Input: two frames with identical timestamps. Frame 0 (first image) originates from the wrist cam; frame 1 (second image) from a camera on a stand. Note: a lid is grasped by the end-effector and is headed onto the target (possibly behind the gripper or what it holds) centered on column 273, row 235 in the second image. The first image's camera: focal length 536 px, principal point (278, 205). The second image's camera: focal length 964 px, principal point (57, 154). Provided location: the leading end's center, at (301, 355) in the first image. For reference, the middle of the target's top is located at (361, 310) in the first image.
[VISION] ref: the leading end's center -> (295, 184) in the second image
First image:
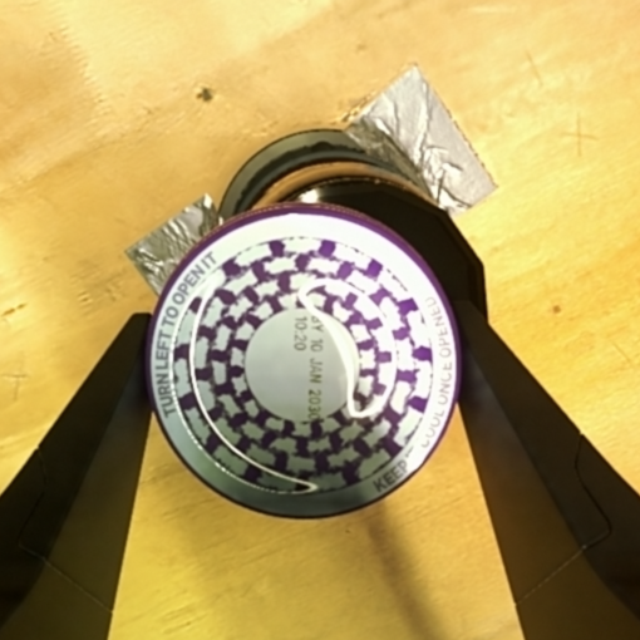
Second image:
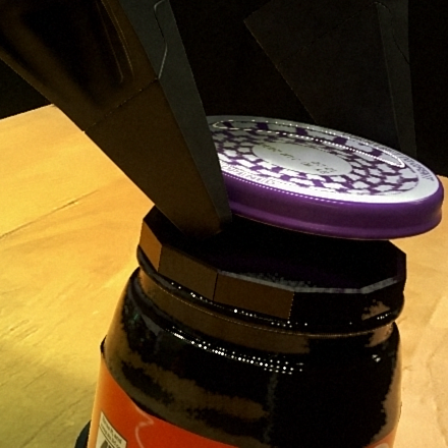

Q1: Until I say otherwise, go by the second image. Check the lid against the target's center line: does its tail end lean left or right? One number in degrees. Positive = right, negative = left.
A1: 1

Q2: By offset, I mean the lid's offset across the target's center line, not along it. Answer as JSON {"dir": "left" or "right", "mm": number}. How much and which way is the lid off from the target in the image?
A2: {"dir": "right", "mm": 2.7}

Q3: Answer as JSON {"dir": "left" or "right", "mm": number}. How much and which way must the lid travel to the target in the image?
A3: {"dir": "left", "mm": 2.7}

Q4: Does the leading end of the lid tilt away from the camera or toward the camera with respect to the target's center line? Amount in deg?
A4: 0°

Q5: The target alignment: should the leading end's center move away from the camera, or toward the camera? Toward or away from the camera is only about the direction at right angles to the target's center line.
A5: toward

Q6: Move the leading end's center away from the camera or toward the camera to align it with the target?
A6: toward
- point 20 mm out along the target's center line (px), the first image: (374, 335)
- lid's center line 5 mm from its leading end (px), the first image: (301, 362)
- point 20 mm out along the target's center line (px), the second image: (289, 153)
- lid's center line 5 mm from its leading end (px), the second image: (300, 164)
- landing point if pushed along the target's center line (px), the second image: (289, 216)
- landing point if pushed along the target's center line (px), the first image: (300, 343)
